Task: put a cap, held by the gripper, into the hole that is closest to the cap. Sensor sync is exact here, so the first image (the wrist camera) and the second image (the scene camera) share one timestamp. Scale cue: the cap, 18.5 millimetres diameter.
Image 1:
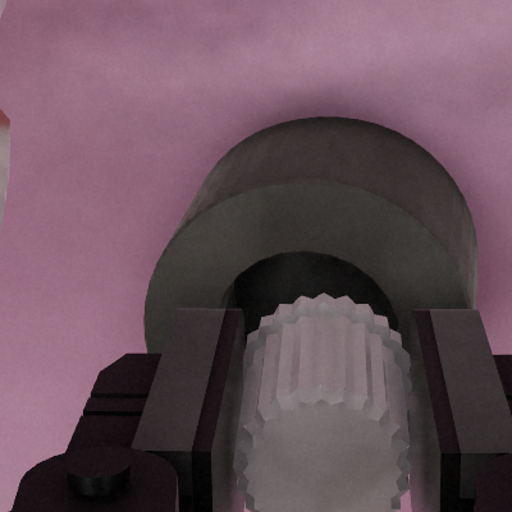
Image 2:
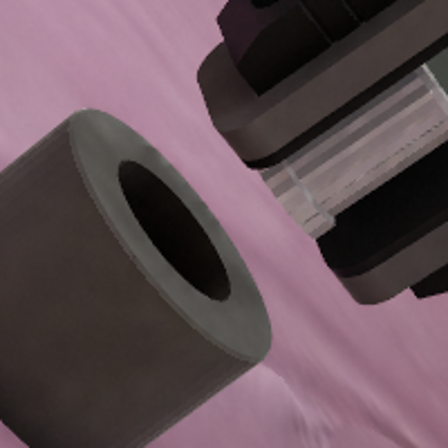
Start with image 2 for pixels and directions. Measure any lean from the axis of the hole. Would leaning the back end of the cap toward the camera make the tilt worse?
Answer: No
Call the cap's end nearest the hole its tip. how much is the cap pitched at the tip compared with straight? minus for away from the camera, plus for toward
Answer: +6.4°
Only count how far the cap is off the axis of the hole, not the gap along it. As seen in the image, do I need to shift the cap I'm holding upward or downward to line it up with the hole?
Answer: upward
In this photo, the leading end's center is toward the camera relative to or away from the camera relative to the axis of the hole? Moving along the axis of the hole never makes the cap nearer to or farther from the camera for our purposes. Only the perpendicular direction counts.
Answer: away
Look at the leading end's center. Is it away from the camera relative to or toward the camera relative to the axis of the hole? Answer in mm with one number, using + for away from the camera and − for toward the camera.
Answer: 3.4
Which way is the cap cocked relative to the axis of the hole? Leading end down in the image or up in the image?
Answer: up
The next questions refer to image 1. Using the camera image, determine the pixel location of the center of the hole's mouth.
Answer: [306, 338]
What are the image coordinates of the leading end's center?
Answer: [324, 375]
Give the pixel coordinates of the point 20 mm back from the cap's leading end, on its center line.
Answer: [322, 456]
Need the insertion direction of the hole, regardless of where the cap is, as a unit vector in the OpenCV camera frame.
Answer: [0.13, -0.33, 0.94]
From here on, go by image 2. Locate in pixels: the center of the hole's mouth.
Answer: [174, 229]
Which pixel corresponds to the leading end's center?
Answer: [272, 177]
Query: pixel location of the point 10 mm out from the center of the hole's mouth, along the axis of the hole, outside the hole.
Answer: [236, 182]
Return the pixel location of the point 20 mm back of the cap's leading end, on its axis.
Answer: [405, 86]
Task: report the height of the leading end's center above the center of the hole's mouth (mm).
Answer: 13.3 mm
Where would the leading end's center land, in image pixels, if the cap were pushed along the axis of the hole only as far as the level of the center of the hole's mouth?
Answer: [191, 239]
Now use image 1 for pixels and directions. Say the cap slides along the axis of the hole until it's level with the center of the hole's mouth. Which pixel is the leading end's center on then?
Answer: [337, 324]
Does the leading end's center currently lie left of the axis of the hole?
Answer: no
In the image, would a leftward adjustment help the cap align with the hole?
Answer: Yes
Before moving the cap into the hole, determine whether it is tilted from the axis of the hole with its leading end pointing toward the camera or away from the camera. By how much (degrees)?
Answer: away, 5.4 degrees
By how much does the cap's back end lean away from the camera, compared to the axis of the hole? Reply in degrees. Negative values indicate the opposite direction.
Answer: -5.4
